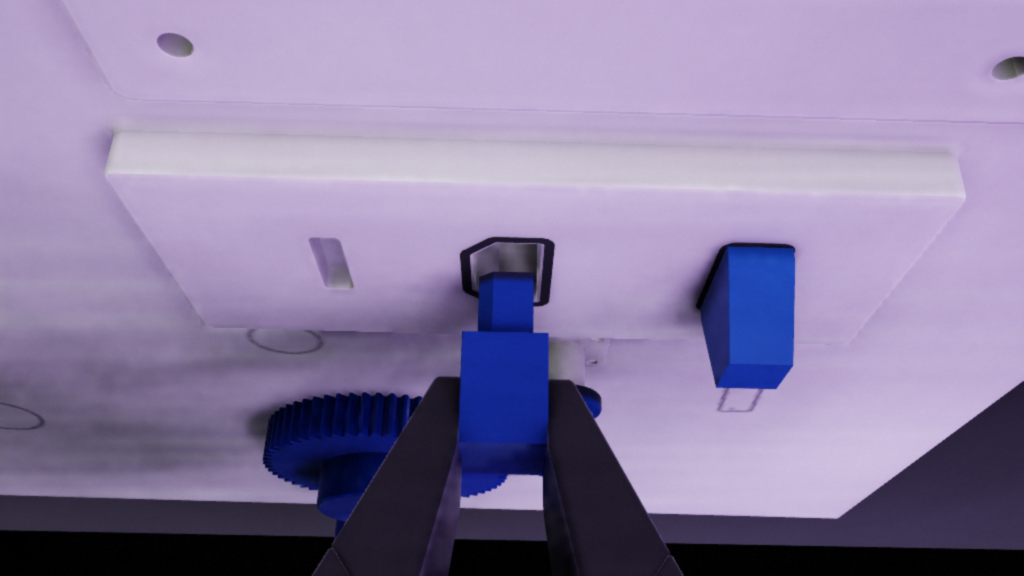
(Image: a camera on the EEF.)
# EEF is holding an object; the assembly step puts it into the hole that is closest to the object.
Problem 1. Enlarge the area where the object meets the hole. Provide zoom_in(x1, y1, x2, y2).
zoom_in(320, 160, 700, 540)
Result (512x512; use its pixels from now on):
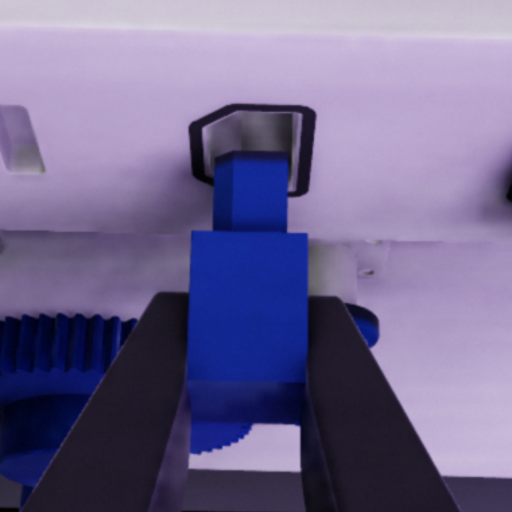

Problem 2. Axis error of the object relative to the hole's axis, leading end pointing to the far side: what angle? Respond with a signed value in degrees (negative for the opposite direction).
-5

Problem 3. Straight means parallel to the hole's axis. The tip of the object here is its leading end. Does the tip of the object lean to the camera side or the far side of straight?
It leans to the camera side, by 5°.
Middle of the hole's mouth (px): (251, 152)
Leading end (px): (250, 179)
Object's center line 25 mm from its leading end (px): (246, 394)
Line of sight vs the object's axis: 68°
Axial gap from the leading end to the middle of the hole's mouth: 3.4 mm
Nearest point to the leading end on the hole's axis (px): (250, 178)
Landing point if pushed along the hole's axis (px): (251, 153)
